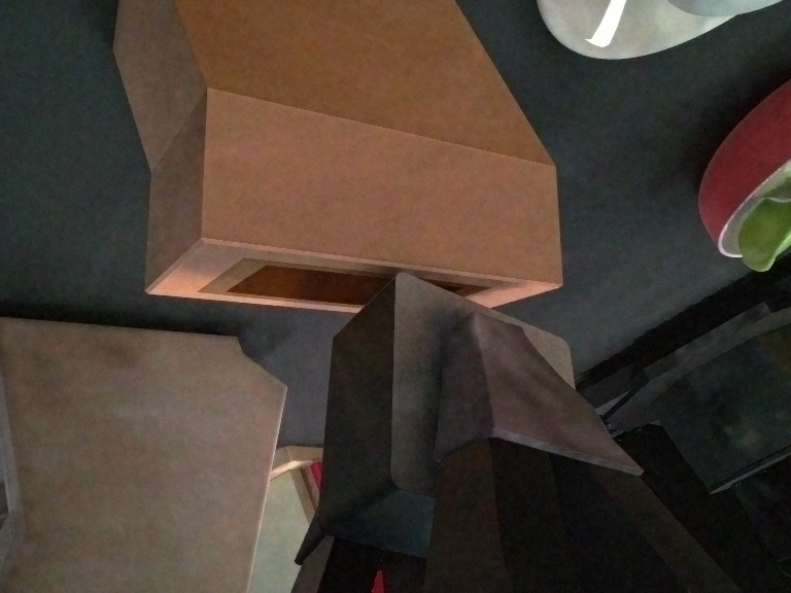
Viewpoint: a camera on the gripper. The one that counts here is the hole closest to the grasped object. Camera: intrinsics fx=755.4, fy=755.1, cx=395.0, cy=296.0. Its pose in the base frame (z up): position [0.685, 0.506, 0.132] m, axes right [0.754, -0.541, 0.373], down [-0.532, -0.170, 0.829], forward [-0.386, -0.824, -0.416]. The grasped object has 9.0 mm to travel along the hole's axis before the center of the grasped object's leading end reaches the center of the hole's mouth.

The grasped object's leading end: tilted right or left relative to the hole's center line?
right

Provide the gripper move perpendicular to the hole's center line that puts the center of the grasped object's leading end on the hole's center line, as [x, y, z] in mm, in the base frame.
[-15.5, 9.1, -7.4]

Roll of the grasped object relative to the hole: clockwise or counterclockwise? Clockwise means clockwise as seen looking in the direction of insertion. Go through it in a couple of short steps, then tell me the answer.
Across its leading end, its midline runs from [363, 301] to [530, 366]
Matched to the hole, that would run from [360, 304] to [533, 364]
So it's rolled about 3° clockwise
So: clockwise

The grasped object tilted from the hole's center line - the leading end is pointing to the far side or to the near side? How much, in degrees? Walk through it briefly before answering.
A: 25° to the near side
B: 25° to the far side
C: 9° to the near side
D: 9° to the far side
If it were straight, the grasped object would be seen about 81° from end-on
It's seen about 56° from end-on
Its rear end leans 81 - 56 = 25° to the near side, so its leading end points to the far side
So: B

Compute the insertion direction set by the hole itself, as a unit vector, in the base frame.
[0.43, 0.00, -0.90]

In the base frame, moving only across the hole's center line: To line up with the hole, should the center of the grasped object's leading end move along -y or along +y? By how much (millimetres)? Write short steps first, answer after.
Move right ≈ -19.4 mm, along [0.76, -0.54, 0.36]
Move to the far side ≈ 1.5 mm, along [-0.49, -0.84, -0.23]
y: -19.4 × -0.54 + 1.5 × -0.84 = 9.2 mm
So: 9.2 mm +y

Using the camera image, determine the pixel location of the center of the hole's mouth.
[344, 289]

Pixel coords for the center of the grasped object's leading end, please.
[451, 335]

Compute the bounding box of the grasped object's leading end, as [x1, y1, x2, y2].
[333, 268, 568, 389]

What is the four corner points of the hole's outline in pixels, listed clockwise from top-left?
[224, 292], [267, 264], [465, 287], [402, 309]

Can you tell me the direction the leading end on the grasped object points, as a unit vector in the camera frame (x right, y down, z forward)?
[0.02, -0.80, 0.61]

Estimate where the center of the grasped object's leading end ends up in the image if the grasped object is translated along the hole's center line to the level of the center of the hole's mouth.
[449, 286]

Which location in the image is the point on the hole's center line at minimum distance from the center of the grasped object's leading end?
[344, 338]
